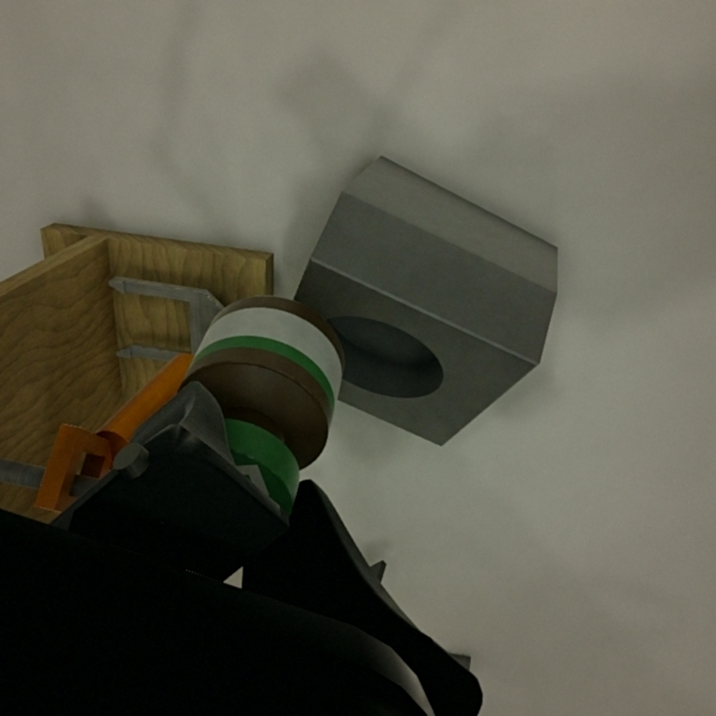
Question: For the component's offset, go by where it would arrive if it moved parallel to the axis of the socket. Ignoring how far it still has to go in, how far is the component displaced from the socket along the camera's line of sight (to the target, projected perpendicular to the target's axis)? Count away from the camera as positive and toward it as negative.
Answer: -6 mm
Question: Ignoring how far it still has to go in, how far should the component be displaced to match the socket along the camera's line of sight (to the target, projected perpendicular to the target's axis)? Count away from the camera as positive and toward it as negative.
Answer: +6 mm
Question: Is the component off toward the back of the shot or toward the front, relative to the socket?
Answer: Toward the front
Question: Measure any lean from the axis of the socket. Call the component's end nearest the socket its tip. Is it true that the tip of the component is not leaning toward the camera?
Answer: Yes
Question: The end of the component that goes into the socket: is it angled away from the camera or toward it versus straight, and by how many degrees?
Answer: Away from the camera, 23°
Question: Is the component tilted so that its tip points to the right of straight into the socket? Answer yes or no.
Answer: no
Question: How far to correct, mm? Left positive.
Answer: -29 mm
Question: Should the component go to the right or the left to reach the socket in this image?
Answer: The right
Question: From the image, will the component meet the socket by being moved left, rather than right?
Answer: No
